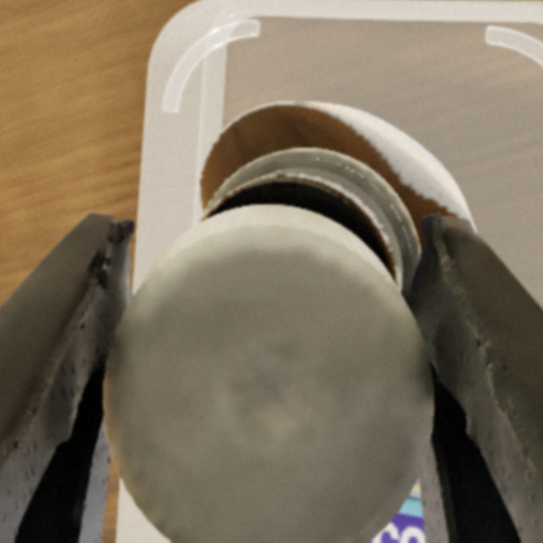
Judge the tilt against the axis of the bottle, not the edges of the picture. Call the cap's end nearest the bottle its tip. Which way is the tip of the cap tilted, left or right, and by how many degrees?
Left, 10.8 degrees
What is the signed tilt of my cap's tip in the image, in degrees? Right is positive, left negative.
-10.8°
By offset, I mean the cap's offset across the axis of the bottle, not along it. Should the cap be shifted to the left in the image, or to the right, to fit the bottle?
It should be shifted to the right.
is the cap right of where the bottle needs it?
no
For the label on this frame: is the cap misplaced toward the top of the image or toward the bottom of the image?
Bottom
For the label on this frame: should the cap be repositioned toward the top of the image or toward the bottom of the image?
Top
